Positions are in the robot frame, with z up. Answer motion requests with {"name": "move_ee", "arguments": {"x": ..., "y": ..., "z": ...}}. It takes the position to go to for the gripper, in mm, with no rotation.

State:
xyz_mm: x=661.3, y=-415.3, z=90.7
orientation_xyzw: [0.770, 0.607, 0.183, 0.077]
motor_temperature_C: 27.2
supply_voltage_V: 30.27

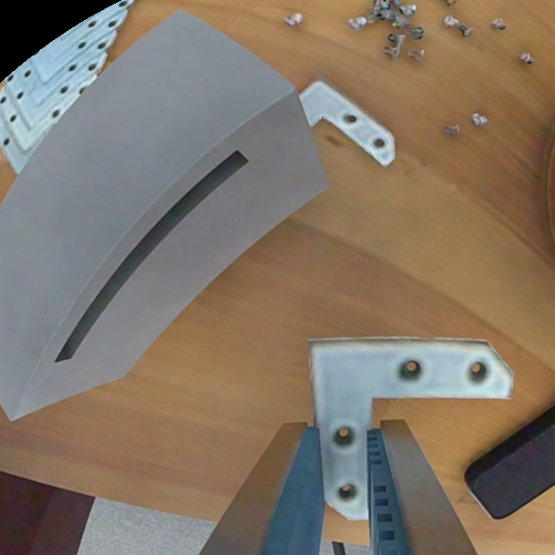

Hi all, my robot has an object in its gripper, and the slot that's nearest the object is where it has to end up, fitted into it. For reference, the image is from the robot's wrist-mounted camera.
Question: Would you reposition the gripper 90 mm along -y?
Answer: {"name": "move_ee", "arguments": {"x": 661.3, "y": -505.3, "z": 90.7}}
